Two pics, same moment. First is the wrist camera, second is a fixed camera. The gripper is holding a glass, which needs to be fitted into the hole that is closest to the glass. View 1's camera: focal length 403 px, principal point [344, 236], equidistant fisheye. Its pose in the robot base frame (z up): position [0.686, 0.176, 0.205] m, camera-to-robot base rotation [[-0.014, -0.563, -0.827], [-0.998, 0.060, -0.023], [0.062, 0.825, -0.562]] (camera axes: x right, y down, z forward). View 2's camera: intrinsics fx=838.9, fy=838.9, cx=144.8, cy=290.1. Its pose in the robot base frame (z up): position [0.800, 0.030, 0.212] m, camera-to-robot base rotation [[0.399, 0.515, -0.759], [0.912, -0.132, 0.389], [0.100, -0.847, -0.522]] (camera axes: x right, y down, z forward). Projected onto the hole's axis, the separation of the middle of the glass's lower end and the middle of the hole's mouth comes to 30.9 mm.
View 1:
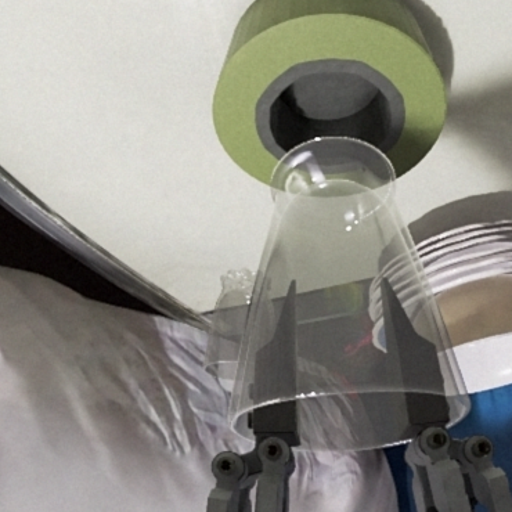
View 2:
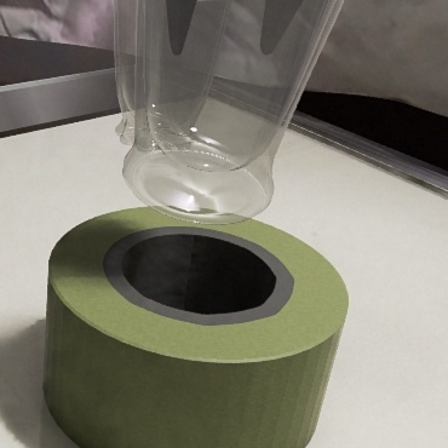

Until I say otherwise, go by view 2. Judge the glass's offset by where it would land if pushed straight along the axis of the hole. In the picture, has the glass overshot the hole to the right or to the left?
It has overshot to the left.

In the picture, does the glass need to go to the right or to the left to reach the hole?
It needs to go to the right.

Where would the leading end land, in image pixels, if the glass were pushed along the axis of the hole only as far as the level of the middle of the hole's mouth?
[186, 256]

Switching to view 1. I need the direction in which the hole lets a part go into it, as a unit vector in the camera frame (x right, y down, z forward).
[-0.06, -0.82, 0.56]

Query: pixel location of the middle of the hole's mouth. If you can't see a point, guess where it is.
[330, 122]

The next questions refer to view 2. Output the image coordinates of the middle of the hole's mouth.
[198, 271]

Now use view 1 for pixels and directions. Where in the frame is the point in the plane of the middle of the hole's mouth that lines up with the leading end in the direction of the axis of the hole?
[330, 139]

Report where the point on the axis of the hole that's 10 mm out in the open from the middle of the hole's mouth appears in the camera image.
[331, 135]

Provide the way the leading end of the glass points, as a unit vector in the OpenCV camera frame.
[-0.07, -0.76, 0.65]

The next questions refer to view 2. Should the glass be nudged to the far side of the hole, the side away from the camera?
No

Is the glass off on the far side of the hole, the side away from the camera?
Yes

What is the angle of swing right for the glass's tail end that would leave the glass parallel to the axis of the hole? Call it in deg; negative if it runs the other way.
-3

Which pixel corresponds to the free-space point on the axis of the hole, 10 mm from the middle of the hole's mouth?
[202, 248]

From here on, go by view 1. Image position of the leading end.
[333, 185]

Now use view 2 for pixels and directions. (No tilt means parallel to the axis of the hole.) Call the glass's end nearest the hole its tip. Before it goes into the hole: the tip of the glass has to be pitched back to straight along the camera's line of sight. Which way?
Toward the lens

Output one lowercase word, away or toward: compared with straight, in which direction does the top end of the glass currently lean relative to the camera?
toward

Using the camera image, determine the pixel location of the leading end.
[197, 185]

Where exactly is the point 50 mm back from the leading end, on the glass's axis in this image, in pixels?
[222, 58]

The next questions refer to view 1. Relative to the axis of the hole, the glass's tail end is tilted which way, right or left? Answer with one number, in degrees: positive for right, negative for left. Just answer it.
0
